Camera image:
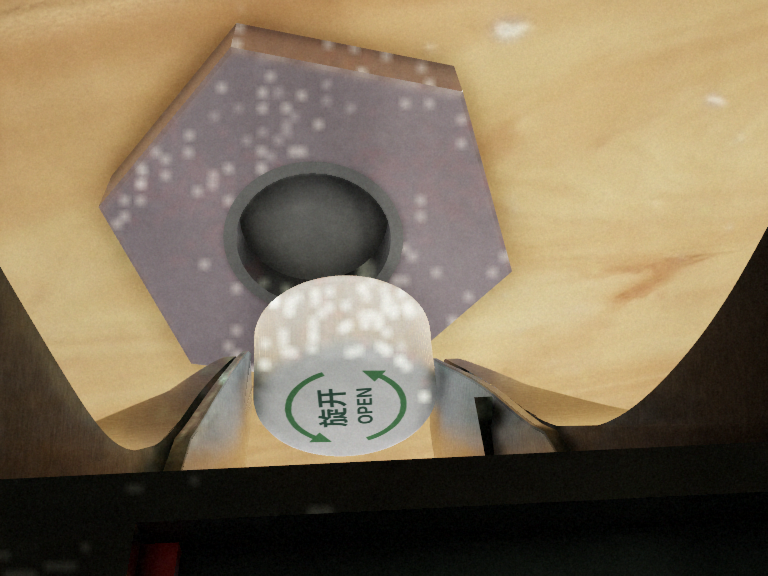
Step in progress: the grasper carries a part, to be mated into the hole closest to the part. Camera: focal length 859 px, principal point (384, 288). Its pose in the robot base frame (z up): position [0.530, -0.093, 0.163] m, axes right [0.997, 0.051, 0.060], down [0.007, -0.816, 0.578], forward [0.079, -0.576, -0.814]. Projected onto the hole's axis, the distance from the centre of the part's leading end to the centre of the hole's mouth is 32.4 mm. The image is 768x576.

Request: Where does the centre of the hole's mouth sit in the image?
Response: (314, 242)
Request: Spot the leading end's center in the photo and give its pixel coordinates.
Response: (342, 338)
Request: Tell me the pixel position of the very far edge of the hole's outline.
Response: (315, 304)
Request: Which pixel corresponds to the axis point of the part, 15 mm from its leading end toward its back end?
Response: (346, 406)
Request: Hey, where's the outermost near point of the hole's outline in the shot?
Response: (312, 173)
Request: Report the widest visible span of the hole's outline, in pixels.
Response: 154 px
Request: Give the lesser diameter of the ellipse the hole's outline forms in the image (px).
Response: 130 px
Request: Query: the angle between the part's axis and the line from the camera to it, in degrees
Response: 48°
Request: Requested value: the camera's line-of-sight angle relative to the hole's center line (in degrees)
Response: 32°
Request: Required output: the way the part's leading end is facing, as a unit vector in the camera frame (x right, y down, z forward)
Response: [-0.07, -0.70, 0.71]
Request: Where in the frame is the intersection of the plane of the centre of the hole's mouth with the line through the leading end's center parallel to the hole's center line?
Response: (339, 239)
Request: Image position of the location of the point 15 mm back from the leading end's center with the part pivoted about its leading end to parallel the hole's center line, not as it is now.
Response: (344, 397)
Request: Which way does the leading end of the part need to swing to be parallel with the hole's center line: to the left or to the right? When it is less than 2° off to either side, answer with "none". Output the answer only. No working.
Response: none
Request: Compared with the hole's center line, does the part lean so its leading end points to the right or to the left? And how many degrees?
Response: left, 1°
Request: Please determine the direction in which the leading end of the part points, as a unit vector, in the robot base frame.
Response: [-0.02, 0.15, -0.99]
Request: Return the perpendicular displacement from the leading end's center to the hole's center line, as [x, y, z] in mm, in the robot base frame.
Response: [-5.2, -0.8, 0.0]
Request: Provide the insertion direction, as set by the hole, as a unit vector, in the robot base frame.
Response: [0.00, 0.00, -1.00]
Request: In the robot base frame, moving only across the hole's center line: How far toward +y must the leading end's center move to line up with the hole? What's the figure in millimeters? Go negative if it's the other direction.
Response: -0.8
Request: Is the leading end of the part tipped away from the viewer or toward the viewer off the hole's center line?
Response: toward
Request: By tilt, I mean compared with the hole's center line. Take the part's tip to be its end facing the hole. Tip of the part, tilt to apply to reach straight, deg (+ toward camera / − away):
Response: -9°
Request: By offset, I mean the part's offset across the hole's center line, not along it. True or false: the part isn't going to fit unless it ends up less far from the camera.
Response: False
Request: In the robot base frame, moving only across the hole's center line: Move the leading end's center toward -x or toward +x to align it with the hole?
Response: -x
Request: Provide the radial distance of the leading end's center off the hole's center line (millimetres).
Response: 5.2 mm
